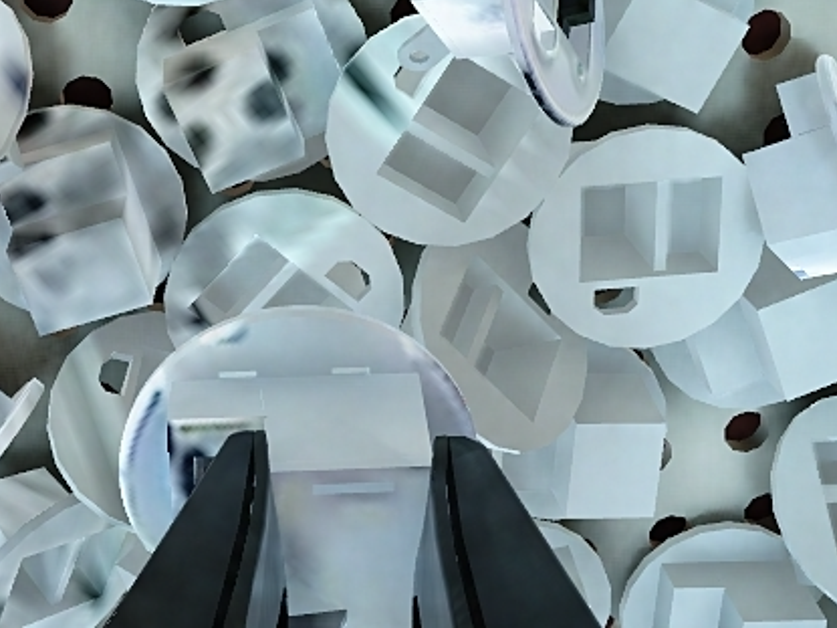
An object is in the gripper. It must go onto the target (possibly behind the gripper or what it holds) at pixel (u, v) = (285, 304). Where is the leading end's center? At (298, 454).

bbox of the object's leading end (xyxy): [124, 299, 471, 597]
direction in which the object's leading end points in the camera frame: [-0.03, -0.27, 0.96]
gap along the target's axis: 47.2 mm
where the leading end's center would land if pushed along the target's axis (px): (278, 239)
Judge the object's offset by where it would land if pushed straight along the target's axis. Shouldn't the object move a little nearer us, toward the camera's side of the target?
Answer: No
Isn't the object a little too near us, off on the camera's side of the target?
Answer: Yes
